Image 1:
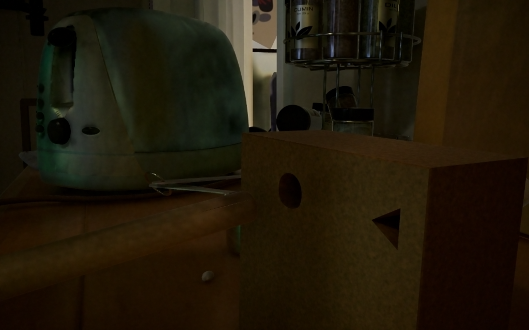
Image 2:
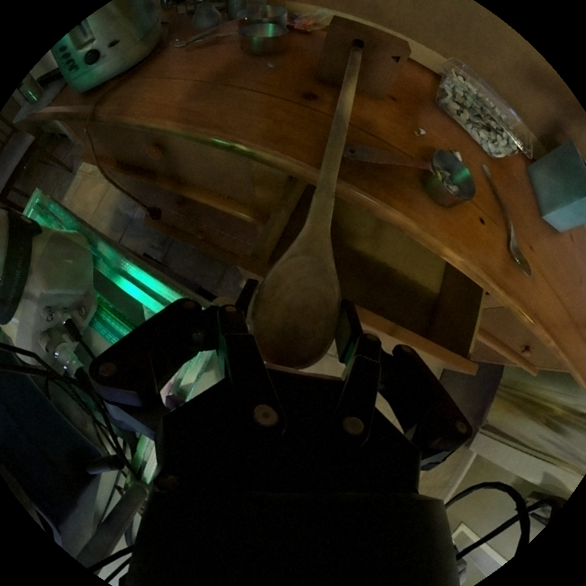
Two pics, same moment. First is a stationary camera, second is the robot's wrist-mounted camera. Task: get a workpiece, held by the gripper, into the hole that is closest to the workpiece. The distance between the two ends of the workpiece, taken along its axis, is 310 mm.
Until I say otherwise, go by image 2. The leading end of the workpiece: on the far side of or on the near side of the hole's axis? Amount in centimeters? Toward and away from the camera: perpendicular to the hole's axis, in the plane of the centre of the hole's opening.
Far side, 0.30 cm

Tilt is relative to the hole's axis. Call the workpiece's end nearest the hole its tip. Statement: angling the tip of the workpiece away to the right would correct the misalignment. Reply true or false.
false

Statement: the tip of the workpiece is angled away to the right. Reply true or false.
true

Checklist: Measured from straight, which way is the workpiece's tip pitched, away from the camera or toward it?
The tip is pitched 8° toward the camera.

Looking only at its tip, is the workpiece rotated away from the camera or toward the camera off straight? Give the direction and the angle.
Toward the camera, 8°
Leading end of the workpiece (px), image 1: (252, 205)
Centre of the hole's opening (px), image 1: (289, 191)
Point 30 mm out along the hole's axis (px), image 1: (210, 201)
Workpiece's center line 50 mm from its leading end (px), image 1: (96, 249)
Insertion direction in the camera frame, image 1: [0.85, -0.07, 0.53]
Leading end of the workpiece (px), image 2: (356, 50)
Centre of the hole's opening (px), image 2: (357, 43)
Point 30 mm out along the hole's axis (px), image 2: (356, 52)
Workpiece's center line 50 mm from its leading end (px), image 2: (352, 72)
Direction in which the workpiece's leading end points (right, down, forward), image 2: [0.23, -0.97, 0.00]
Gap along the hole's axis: 1.50 cm
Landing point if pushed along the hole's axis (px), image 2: (357, 45)
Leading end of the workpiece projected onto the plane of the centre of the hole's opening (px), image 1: (290, 200)

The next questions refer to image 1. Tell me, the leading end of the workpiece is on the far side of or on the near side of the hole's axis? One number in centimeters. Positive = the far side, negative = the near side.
0.05
